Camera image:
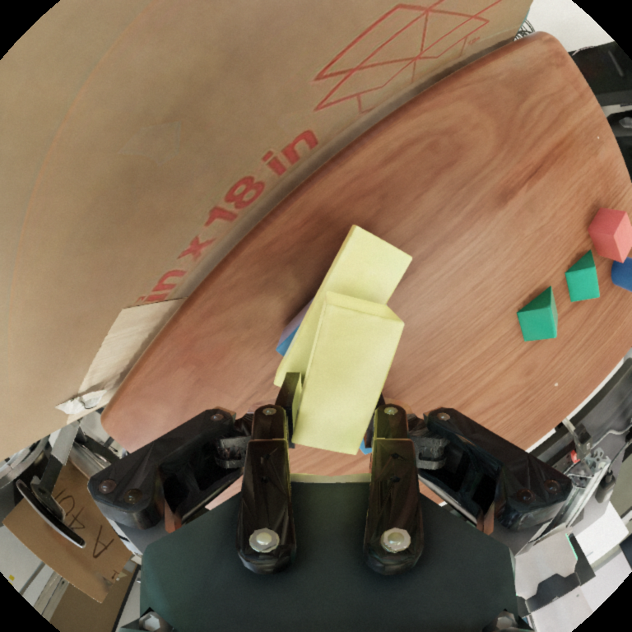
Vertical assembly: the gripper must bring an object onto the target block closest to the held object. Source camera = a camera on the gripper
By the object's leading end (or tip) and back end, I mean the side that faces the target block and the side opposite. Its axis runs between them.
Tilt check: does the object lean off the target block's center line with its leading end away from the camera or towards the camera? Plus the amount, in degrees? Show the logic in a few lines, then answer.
Leading end at [340, 360]
20 mm back along its center line: [342, 379]
If it were straight, that would be at [342, 385]
The difference has a component of 5.5 px towards the camera
At about 2.04 px/mm, that's 5.5 / 2.04 = 2.7 mm
Its back end leans asin(2.7 / 20) = 8° that way, so its leading end points away from the camera
So: away, 8 degrees

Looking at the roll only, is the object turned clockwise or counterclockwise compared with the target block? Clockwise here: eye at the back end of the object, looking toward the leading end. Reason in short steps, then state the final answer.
Across its leading end, its midline runs from [310, 353] to [369, 366]
Matched to the target block, that would run from [313, 347] to [366, 372]
So it's rolled about 13° counterclockwise
So: counterclockwise

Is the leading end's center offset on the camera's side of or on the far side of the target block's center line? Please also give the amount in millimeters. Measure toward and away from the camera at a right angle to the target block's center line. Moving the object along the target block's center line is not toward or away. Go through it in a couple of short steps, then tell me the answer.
Leading end at [340, 360], target block at [338, 327]
Gap along the axis ≈ 8.2 mm
Pushed straight on, it lands at [339, 351]
Its miss has a component of 24.7 px away from the camera
Scale that way ≈ 1.87 px/mm
Offset = 24.7 / 1.87 = 13.2 mm
So: far side, 13.2 mm

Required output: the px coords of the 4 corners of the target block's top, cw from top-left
[356, 224], [414, 257], [322, 405], [272, 384]

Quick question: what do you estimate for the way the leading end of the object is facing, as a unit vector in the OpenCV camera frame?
[0.04, -0.23, 0.97]

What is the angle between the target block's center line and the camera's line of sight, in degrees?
24 degrees

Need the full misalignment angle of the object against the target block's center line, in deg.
8 degrees
